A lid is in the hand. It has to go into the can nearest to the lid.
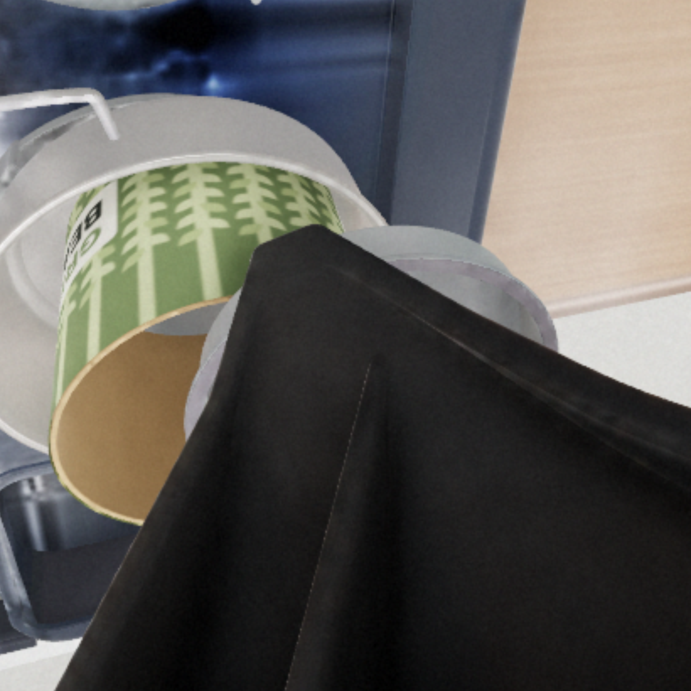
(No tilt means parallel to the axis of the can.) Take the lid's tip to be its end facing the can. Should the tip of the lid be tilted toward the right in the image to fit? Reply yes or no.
no
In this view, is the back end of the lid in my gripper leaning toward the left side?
Yes
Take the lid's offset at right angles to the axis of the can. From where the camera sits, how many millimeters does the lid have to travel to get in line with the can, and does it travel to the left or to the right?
27 mm, to the left
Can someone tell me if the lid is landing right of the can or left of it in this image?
It's landing right of it.
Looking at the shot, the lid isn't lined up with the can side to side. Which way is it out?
Right
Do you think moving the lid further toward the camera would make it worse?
Yes
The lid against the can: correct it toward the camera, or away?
away
